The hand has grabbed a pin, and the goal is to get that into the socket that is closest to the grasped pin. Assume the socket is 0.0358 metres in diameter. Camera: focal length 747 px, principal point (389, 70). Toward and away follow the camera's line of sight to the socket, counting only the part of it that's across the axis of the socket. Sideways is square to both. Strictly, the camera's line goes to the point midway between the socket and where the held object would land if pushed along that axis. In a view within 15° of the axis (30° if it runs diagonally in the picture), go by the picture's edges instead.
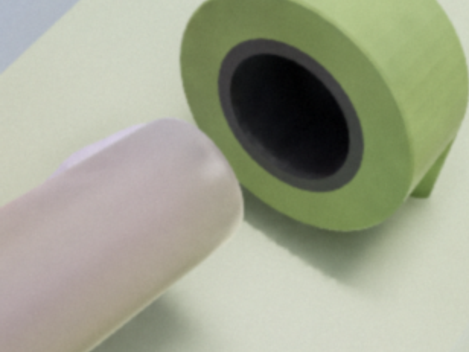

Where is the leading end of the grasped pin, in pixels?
(198, 176)
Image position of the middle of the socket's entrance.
(287, 119)
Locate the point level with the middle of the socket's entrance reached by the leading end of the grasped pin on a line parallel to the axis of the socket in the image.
(275, 109)
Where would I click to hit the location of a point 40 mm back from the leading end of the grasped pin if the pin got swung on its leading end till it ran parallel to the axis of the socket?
(46, 308)
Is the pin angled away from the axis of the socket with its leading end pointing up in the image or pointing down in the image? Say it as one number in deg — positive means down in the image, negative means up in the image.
+6
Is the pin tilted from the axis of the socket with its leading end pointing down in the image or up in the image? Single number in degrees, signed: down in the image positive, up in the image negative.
+6
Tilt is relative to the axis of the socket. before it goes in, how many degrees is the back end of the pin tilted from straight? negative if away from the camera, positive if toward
-2°
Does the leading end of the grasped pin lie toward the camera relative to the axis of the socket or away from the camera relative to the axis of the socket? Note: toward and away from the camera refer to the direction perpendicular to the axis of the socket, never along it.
Away
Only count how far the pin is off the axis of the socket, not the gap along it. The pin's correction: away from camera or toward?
Toward the camera.
